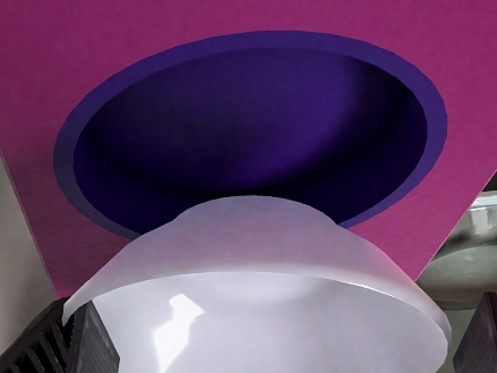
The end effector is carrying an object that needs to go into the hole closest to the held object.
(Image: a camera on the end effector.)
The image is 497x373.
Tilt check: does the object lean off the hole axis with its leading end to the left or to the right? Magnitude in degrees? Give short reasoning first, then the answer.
Leading end at (253, 244)
20 mm back along its center line: (251, 337)
If it were straight, that would be at (264, 339)
The difference has a component of 12.7 px to the left
At about 5.34 px/mm, that's 12.7 / 5.34 = 2.4 mm
Its back end leans asin(2.4 / 20) = 7° that way, so its leading end points to the right
Final answer: right, 7°
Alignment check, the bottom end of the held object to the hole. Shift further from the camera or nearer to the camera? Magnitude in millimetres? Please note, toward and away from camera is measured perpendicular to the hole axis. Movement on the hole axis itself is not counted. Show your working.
Leading end at (253, 244), hole at (249, 168)
Gap along the axis ≈ 6.0 mm
Pushed straight in, it lands at (250, 218)
Its miss has a component of 49.5 px further from the camera
Scale that way ≈ 2.6 px/mm
Offset = 49.5 / 2.6 = 19.0 mm
Final answer: nearer, 19.0 mm
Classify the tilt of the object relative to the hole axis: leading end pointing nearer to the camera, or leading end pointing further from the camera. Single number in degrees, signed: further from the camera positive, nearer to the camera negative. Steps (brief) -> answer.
If it were straight, the object would be seen about 64° from end-on
It's seen about 61° from end-on
Its back end leans 64 - 61 = 3° nearer to the camera, so its leading end points further from the camera
Final answer: 3
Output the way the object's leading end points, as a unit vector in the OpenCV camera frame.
[0.05, -0.85, 0.52]
